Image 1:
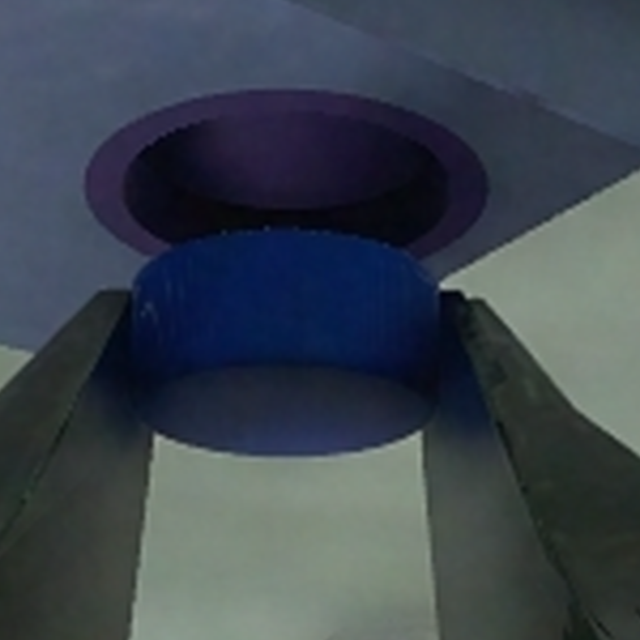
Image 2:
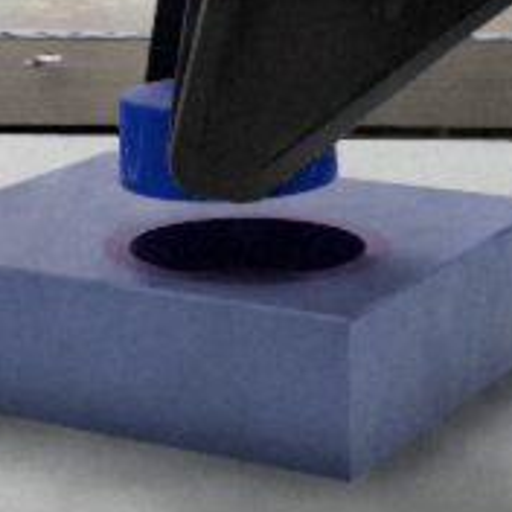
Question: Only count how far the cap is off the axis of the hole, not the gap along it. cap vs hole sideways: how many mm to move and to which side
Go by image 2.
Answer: 2.4 mm, right
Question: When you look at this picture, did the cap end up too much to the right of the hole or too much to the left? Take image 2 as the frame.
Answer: left
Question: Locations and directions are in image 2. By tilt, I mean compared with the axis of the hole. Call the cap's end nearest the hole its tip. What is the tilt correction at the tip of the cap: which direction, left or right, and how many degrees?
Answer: Left, 2°
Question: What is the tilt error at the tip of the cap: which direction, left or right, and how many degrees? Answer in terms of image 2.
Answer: Right, 2°
